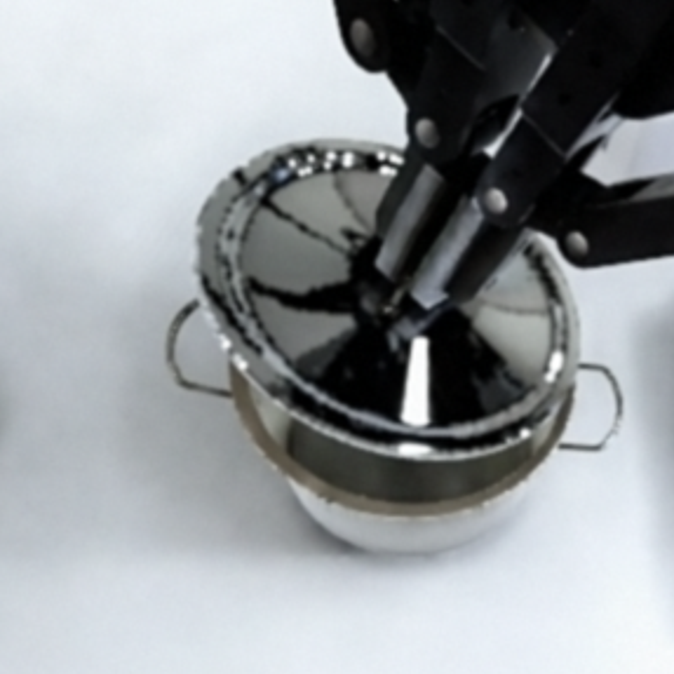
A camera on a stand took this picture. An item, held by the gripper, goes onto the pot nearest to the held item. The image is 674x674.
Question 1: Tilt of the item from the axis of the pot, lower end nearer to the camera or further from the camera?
Nearer

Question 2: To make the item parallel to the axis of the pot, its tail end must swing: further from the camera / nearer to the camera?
Nearer

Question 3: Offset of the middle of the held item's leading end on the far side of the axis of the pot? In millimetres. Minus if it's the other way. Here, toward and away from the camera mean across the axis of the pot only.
8.9

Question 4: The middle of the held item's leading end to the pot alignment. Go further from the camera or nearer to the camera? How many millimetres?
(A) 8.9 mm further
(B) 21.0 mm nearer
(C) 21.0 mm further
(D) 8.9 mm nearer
D

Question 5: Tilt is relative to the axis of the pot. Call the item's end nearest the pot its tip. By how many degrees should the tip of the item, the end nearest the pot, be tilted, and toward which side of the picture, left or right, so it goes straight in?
14° to the right

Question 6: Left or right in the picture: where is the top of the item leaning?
Right

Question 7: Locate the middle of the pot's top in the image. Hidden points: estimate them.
[417, 363]

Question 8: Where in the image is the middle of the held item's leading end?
[414, 294]

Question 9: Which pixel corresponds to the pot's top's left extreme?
[226, 354]

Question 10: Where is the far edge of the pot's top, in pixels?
[417, 231]

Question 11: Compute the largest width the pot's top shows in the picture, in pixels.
350

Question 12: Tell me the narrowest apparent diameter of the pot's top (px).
284

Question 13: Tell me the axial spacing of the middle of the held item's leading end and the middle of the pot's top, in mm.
23.6

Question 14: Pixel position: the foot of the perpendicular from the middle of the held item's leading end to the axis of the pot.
[417, 321]

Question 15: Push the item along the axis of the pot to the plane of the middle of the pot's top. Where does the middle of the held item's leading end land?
[414, 337]
